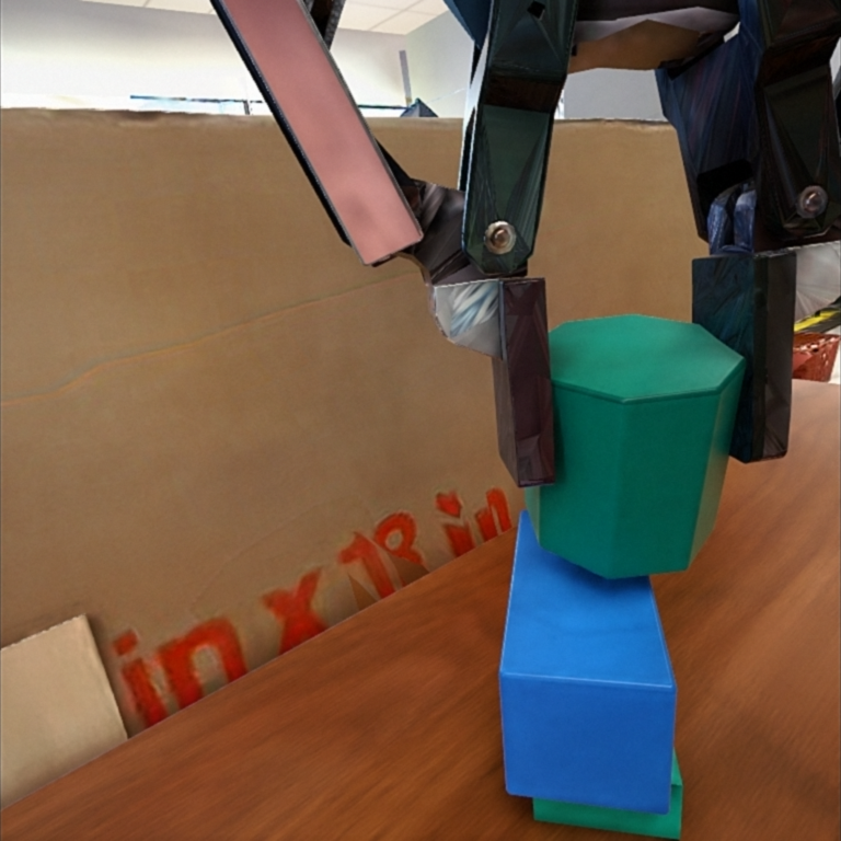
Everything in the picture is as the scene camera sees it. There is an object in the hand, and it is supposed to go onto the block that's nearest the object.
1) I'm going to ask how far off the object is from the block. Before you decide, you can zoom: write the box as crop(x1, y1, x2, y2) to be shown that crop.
crop(321, 310, 841, 830)
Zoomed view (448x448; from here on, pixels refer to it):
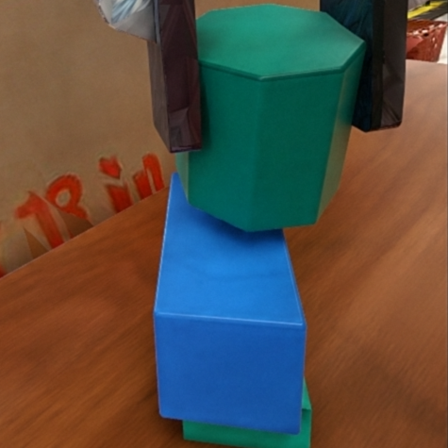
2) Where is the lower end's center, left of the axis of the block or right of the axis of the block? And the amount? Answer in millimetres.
right, 7 mm
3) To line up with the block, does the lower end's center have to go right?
no
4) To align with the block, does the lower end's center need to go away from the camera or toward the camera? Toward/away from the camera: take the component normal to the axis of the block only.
toward
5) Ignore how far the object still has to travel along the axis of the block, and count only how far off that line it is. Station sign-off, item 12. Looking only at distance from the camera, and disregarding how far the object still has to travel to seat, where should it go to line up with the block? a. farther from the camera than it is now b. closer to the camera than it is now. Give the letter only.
b
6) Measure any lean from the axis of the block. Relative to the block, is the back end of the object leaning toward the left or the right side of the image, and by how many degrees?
Toward the right side, 3 degrees
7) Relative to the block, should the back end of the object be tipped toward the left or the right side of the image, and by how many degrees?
Toward the left side, 3 degrees
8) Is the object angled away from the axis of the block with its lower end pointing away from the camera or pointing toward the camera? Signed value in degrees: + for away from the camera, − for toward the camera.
11
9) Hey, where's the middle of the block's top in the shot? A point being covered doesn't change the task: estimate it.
(222, 229)
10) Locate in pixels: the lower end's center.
(252, 177)
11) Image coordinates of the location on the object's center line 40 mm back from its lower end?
(266, 35)
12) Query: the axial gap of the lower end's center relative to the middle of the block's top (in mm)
9 mm
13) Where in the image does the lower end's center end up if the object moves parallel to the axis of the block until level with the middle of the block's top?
(252, 206)
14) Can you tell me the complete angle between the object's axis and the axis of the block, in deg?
11 deg
